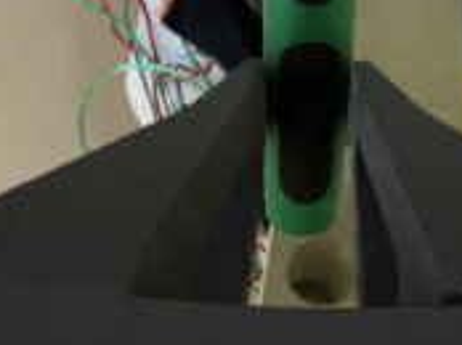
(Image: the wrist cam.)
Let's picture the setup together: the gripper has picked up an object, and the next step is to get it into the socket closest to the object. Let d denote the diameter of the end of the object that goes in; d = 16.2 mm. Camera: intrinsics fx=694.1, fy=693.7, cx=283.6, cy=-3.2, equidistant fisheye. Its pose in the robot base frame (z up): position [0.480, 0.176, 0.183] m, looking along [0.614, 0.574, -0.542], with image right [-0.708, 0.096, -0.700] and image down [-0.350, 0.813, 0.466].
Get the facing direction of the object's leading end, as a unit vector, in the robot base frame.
[0.02, 0.99, 0.13]

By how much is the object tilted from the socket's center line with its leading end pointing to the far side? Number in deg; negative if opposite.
-13

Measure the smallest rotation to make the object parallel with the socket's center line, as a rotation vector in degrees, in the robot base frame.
[-7, 2, -14]

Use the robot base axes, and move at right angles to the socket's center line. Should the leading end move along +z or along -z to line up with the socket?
-z

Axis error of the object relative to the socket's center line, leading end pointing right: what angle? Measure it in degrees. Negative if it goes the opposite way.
9

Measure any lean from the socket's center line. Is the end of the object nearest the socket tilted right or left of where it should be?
right

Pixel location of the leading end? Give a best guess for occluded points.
[302, 211]

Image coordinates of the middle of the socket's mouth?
[322, 271]

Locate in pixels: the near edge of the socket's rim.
[312, 304]

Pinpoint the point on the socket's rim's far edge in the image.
[332, 240]

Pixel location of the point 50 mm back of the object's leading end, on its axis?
[309, 17]

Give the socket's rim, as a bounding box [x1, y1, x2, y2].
[285, 238, 358, 305]

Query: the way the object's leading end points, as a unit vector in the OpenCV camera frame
[-0.01, 0.86, 0.52]

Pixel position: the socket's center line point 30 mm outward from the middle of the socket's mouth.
[342, 221]

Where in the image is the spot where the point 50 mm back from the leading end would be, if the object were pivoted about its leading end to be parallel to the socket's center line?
[338, 71]

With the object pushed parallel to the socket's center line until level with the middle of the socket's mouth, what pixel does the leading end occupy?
[288, 261]
